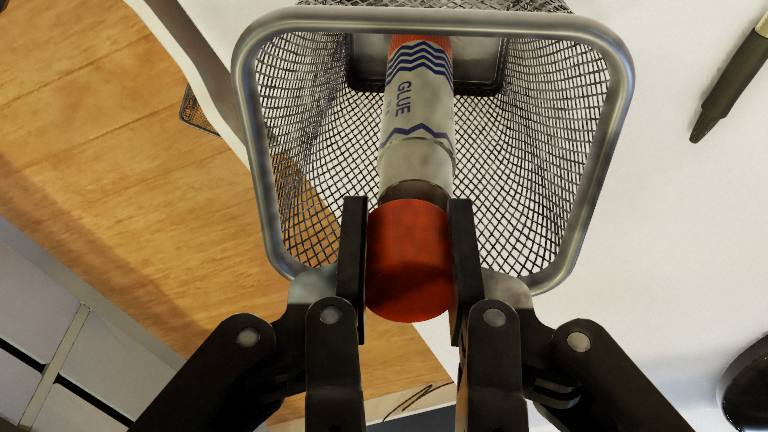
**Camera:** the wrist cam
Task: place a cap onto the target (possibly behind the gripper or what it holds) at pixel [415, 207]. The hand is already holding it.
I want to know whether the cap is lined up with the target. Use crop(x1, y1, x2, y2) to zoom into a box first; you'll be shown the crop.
crop(330, 170, 520, 360)
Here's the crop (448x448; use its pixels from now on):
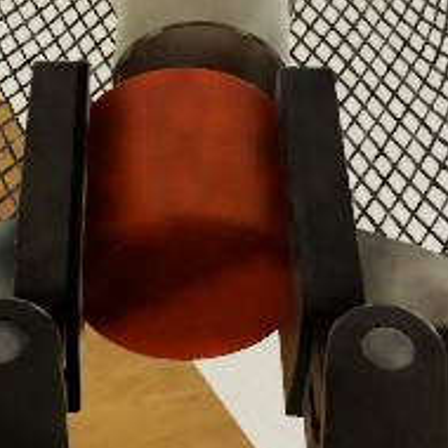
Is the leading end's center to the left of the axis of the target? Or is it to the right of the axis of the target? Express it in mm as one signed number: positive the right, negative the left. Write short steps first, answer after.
Leading end at [182, 144], target at [200, 88]
Gap along the axis ≈ 9.4 mm
Pushed straight on, it lands at [185, 93]
Its miss has a component of 15.6 px to the left
Scale that way ≈ 7.59 px/mm
Offset = 15.6 / 7.59 = 2.1 mm
Final answer: -2.1
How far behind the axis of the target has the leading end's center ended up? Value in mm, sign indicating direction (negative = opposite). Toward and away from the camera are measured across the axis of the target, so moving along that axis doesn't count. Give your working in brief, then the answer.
Leading end at [182, 144], target at [200, 88]
Gap along the axis ≈ 9.4 mm
Pushed straight on, it lands at [185, 93]
Its miss has a component of 4.9 px away from the viewer
Scale that way ≈ 5.49 px/mm
Offset = 4.9 / 5.49 = 0.9 mm
Final answer: +0.9
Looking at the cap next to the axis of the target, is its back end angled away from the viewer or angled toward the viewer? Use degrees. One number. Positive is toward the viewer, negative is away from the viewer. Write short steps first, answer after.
Leading end at [182, 144]
20 mm back along its center line: [186, 267]
If it were straight, that would be at [176, 266]
The difference has a component of 0.0 px toward the viewer
At about 5.42 px/mm, that's 0.0 / 5.42 = 0.0 mm
Its back end leans asin(0.0 / 20) = 0° that way
Final answer: 0
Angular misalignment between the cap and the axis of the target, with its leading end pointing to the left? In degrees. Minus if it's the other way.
+3
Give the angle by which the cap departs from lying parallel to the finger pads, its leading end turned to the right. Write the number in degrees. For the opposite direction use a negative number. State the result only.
0
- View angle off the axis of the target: 44°
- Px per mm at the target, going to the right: 7.6
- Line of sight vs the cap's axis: 46°
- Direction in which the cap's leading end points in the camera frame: [0.01, -0.70, 0.71]
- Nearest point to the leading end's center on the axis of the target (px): [198, 140]
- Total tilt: 3°
